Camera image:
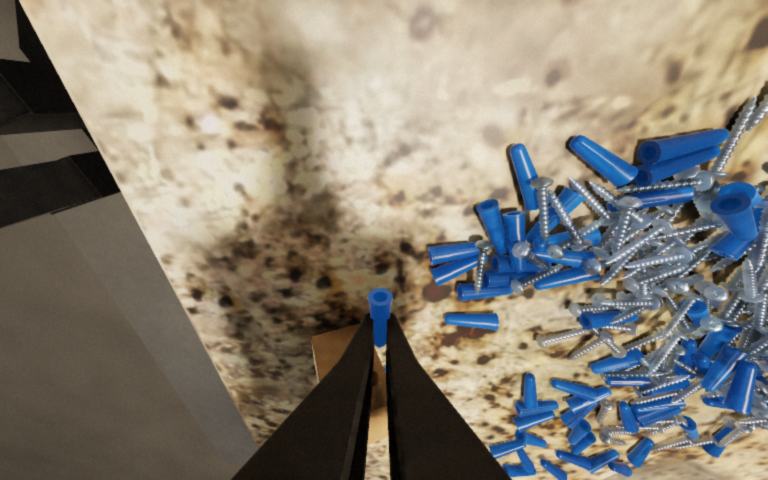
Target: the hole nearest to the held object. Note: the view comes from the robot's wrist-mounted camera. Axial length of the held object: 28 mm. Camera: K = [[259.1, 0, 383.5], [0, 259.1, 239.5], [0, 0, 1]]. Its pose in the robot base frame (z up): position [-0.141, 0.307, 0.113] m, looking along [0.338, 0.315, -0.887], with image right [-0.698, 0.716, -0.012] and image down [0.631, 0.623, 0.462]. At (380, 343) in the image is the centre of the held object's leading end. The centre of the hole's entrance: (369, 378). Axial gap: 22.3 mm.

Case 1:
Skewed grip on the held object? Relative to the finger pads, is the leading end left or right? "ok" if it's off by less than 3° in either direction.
ok
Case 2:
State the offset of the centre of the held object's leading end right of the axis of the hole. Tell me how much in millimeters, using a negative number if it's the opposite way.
+4.3
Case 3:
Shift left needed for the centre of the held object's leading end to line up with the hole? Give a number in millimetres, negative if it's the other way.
+4.3
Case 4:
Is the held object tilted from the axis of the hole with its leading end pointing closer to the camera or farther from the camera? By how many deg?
Farther, 5°
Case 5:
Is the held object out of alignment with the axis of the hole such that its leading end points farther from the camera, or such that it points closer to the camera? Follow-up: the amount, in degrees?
Farther, 5°
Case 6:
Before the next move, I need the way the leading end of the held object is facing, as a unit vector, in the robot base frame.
[0.72, 0.69, -0.09]
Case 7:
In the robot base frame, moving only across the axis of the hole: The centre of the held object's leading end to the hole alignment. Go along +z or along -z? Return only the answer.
+z
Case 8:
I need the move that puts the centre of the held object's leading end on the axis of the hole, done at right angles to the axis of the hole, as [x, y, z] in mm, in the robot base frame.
[2.9, -3.1, 1.0]
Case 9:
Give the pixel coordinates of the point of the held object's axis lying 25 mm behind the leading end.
(380, 302)
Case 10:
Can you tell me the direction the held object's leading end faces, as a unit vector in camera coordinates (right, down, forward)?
[-0.01, 0.84, 0.54]
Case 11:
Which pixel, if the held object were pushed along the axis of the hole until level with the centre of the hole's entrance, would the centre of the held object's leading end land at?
(379, 376)
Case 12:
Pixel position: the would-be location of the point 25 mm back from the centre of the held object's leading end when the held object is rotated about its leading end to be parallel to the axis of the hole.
(381, 298)
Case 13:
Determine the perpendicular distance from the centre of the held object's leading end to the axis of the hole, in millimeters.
4.4 mm
